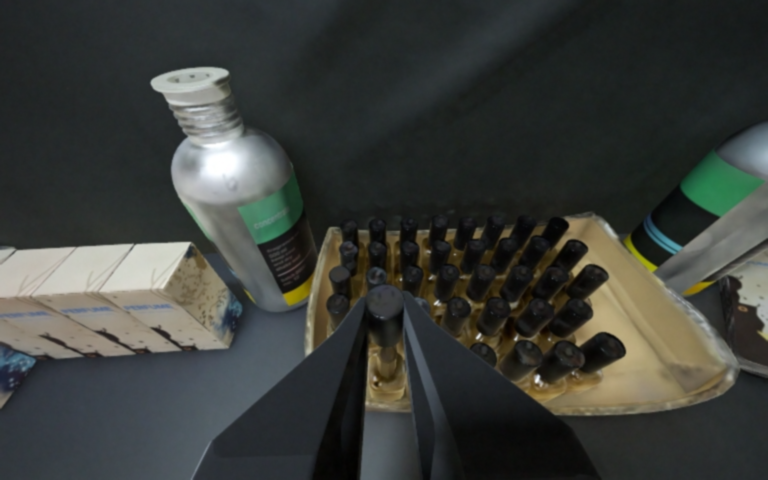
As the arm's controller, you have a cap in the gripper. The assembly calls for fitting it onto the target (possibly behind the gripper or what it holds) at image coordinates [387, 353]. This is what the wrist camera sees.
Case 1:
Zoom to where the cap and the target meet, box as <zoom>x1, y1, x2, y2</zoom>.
<zoom>320, 290, 440, 410</zoom>
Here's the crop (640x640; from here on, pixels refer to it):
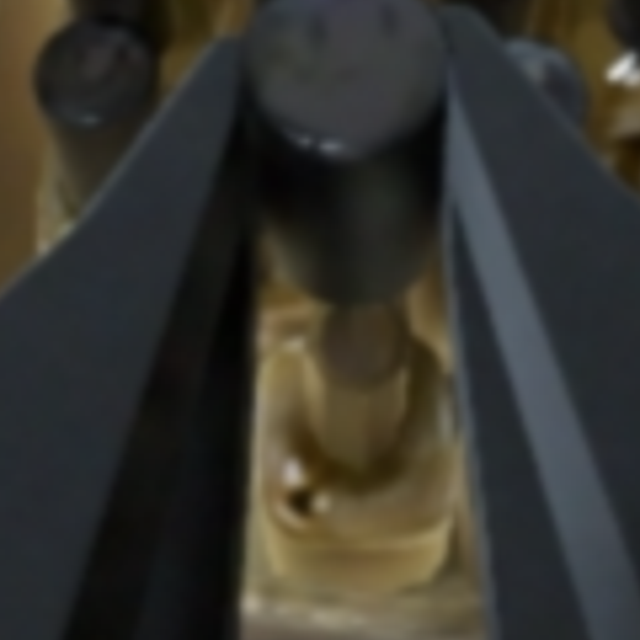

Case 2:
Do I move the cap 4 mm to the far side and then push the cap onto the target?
Yes. It's already straight, so go ahead.
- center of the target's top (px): [357, 337]
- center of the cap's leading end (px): [354, 220]
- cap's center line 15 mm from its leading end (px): [349, 144]
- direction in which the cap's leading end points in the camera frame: [0.03, 0.67, 0.74]
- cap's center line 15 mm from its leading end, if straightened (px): [355, 139]
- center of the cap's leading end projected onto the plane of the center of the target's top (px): [352, 378]
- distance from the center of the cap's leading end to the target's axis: 4 mm
